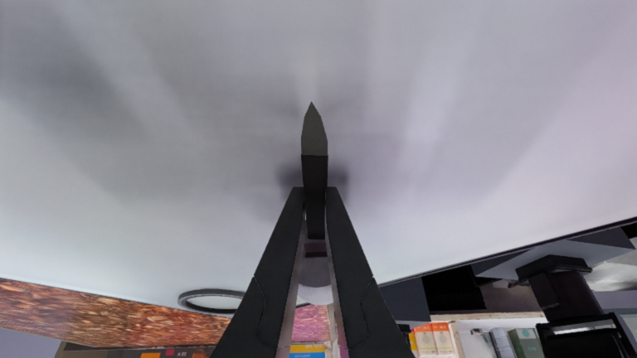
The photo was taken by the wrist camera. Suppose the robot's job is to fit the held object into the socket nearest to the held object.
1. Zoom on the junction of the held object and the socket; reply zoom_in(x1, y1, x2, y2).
zoom_in(280, 190, 380, 290)
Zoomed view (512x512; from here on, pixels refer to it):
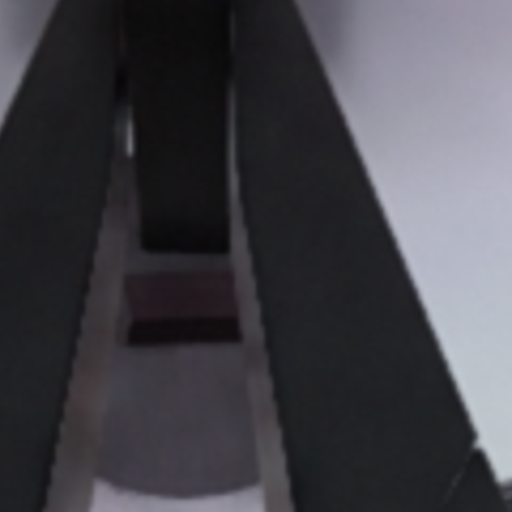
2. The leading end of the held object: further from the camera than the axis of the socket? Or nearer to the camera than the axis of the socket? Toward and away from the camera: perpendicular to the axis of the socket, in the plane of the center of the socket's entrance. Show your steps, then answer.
Leading end at (186, 246), socket at (189, 307)
Gap along the axis ≈ 3.8 mm
Pushed straight in, it lands at (189, 264)
Its miss has a component of 42.3 px further from the camera
Scale that way ≈ 9.94 px/mm
Offset = 42.3 / 9.94 = 4.3 mm
Final answer: further
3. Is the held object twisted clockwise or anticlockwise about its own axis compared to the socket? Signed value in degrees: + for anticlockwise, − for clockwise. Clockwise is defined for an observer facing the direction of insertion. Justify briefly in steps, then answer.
Across its leading end, its midline runs from (140, 245) to (231, 248)
Matched to the socket, that would run from (140, 247) to (231, 246)
So it's rolled about 3° clockwise
Final answer: -3
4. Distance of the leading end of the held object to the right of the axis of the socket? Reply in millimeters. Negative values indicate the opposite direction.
0.7
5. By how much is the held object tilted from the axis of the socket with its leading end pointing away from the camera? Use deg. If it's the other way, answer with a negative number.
1
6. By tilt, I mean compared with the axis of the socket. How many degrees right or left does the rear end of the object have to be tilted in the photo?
4° left.
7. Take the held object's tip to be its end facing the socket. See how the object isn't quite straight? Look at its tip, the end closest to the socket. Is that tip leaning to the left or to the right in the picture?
Left
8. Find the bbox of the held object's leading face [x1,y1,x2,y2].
[140, 237, 232, 256]
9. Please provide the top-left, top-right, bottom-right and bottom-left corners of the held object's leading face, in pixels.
(141, 237), (232, 240), (231, 256), (140, 253)
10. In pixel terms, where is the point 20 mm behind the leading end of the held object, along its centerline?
(184, 142)
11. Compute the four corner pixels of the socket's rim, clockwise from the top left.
(114, 273), (263, 268), (266, 341), (112, 346)
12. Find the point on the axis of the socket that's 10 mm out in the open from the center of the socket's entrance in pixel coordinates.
(180, 261)
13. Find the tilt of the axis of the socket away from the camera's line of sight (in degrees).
23
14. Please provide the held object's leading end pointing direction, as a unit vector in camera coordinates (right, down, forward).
[0.00, 0.59, 0.81]
